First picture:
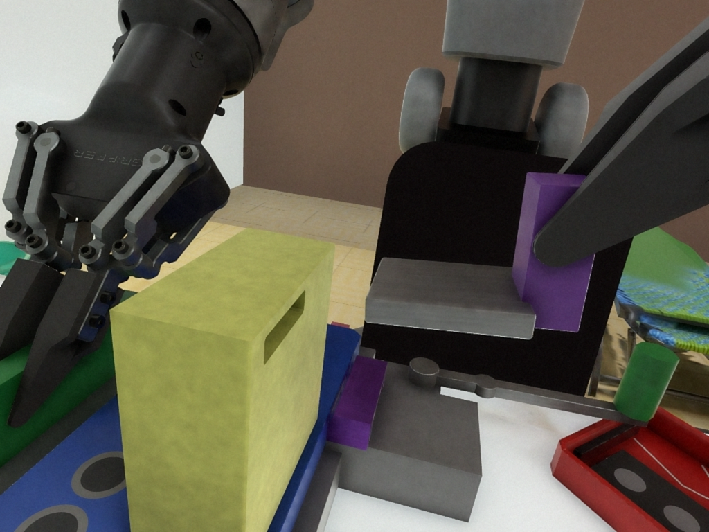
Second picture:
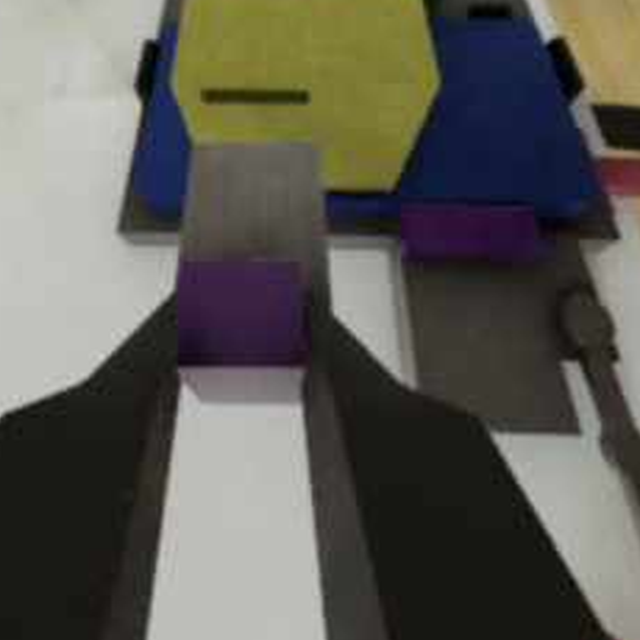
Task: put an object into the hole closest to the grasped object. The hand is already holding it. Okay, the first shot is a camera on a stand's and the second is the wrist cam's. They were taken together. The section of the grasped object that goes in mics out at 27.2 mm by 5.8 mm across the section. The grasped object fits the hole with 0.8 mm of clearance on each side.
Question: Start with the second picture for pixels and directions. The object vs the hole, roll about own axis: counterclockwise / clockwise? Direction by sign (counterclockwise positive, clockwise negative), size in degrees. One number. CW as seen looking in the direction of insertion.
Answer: 0.0
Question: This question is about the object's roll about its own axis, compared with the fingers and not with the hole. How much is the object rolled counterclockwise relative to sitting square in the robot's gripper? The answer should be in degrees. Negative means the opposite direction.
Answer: +5.5
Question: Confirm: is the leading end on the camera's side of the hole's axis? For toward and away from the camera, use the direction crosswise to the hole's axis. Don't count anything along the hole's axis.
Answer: yes
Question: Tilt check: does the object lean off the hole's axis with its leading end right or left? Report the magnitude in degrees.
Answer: left, 1.0 degrees
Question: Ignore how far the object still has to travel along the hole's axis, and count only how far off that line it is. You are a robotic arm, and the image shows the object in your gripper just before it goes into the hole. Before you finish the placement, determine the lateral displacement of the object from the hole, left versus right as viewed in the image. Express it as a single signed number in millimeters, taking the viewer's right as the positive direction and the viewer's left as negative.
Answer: +0.9 mm
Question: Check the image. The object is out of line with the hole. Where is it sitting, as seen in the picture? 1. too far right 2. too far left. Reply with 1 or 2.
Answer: 1
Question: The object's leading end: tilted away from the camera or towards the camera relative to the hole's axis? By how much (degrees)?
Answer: away, 5.8 degrees
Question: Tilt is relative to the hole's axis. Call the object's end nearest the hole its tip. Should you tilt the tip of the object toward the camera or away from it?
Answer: toward
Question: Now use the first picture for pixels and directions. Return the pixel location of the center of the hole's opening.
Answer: [286, 323]
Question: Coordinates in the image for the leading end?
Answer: [373, 286]
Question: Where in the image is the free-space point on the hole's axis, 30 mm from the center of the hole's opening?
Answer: [404, 348]
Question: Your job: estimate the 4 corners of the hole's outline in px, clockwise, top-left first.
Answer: [305, 288], [303, 311], [263, 366], [264, 338]
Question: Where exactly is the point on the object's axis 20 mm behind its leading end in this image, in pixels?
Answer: [459, 294]
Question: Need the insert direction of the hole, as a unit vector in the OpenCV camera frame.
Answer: [-0.97, -0.18, 0.16]
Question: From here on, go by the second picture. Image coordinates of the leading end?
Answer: [256, 147]
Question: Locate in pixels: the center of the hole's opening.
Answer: [255, 97]
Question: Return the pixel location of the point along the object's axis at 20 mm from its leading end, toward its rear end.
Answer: [254, 242]
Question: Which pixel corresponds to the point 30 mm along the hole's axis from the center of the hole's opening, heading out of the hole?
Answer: [249, 213]
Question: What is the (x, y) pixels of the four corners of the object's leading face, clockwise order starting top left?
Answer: [192, 141], [319, 139], [318, 153], [196, 154]
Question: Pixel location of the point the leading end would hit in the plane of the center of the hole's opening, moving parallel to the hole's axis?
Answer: [260, 68]
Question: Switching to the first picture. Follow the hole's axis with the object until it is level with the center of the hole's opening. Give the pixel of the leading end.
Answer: [293, 270]
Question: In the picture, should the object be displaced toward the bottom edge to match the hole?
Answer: Yes
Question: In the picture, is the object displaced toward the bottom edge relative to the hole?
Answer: No
